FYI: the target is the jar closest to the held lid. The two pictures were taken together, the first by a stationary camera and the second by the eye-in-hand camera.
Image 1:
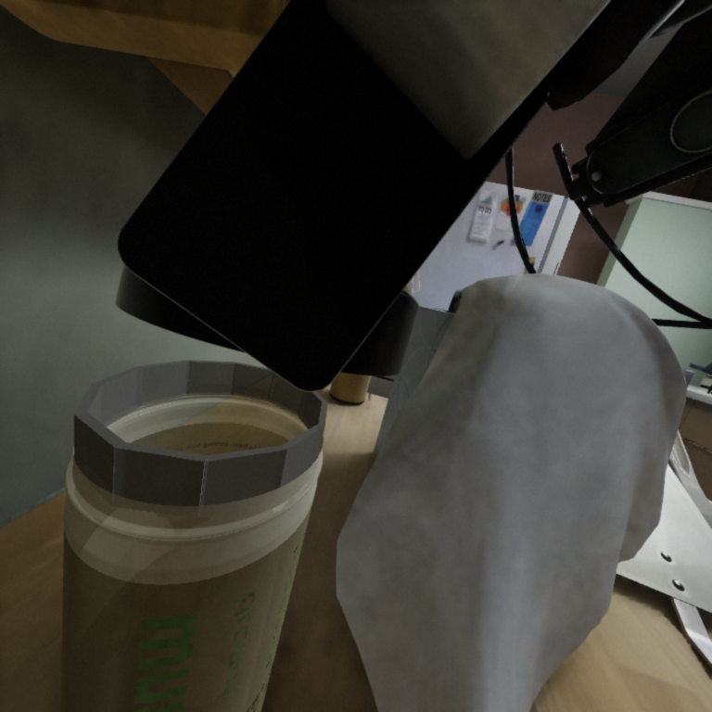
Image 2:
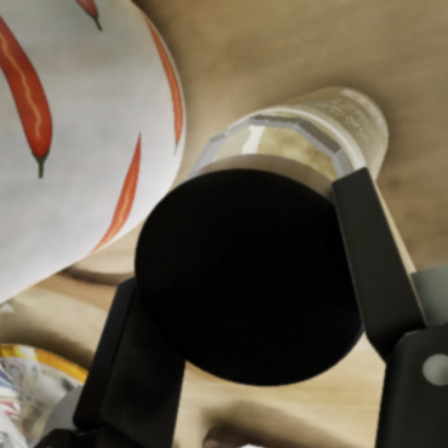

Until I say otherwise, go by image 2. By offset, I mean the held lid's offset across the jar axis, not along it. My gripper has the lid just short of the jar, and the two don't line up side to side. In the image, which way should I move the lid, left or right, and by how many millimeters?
Left, 3.9 mm
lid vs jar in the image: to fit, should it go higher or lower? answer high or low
high
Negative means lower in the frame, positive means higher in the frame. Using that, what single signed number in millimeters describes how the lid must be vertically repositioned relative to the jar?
+8.1 mm
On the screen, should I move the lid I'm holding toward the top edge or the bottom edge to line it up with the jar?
top
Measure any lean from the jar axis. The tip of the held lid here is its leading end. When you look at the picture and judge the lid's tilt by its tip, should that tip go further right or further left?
The tip should go further right.
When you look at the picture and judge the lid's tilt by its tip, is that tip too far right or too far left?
The tip is too far left.
